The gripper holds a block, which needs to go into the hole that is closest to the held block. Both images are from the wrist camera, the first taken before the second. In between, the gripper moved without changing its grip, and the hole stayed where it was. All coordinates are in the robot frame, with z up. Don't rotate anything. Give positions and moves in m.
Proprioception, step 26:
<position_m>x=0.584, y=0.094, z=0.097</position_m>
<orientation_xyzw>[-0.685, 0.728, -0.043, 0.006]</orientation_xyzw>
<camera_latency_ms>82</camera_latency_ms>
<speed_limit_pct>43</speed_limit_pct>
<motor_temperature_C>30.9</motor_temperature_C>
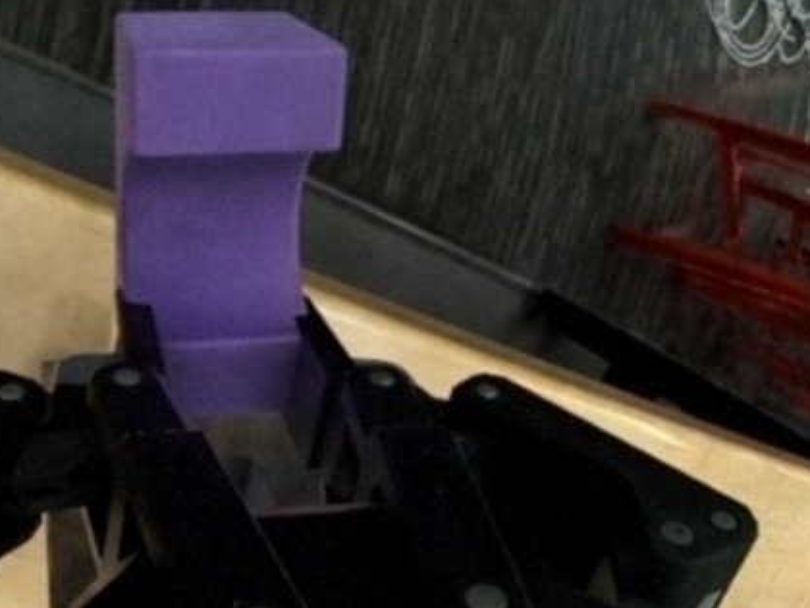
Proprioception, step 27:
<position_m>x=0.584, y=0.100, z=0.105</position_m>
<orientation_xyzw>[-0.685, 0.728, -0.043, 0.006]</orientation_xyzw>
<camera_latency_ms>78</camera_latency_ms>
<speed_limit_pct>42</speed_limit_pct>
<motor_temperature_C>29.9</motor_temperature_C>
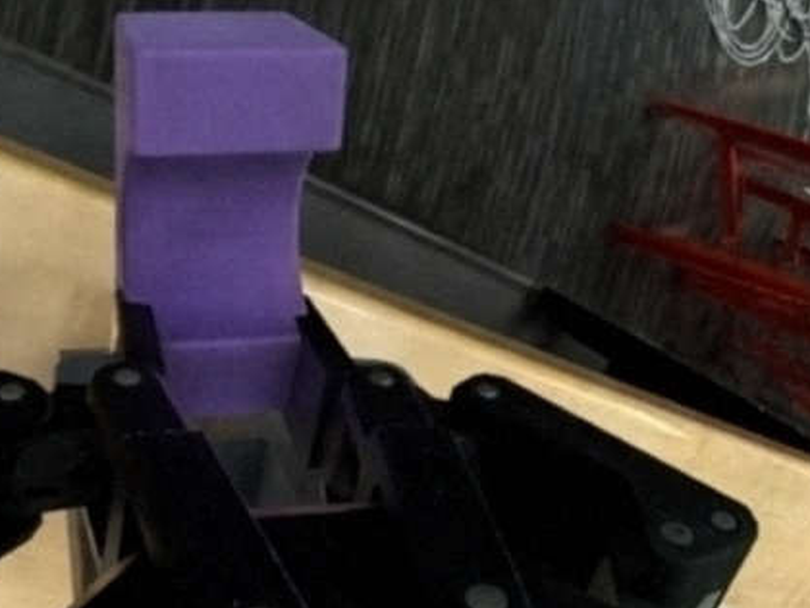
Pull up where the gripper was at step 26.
x=0.584, y=0.094, z=0.097
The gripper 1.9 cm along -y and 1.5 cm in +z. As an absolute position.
x=0.584, y=0.081, z=0.120
